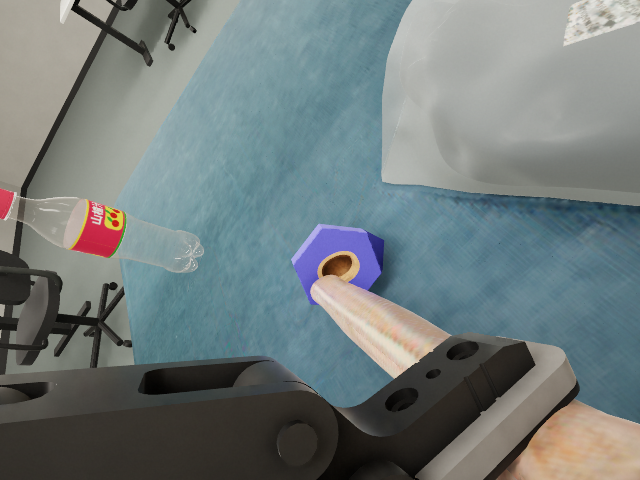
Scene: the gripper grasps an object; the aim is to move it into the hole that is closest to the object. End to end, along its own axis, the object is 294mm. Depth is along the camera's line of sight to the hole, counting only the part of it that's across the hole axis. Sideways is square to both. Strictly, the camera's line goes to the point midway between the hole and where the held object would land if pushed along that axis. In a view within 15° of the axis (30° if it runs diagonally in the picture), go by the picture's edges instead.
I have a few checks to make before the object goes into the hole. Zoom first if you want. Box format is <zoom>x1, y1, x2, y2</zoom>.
<zoom>250, 210, 410, 370</zoom>
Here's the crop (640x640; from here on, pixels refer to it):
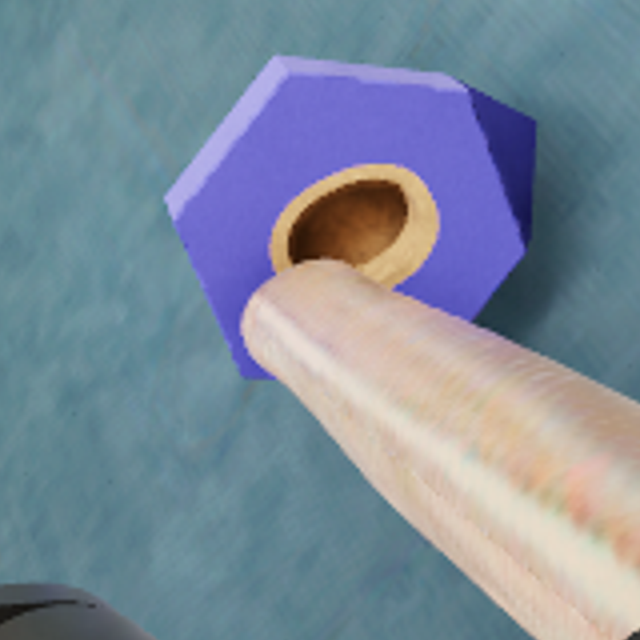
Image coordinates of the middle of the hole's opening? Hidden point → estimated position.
(354, 236)
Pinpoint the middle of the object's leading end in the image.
(306, 315)
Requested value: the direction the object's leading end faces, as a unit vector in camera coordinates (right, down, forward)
[-0.16, 0.00, 0.99]
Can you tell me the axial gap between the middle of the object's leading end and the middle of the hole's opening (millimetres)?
4.1 mm
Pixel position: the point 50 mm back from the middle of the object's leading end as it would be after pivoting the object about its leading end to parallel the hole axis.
(361, 420)
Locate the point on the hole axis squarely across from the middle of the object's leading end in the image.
(359, 242)
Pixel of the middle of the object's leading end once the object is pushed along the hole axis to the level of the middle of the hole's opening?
(302, 308)
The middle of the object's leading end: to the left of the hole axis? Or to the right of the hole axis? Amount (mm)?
Left, 16.9 mm
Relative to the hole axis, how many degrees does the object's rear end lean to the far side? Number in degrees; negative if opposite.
-12.1
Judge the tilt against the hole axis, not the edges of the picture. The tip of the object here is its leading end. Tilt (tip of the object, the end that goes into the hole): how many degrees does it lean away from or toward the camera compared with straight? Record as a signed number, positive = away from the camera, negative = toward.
12.1°
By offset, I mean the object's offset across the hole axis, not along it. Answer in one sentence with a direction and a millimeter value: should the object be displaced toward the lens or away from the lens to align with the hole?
It should be displaced 7.6 mm toward the lens.
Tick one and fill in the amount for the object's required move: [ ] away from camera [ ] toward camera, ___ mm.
Toward camera, 7.6 mm
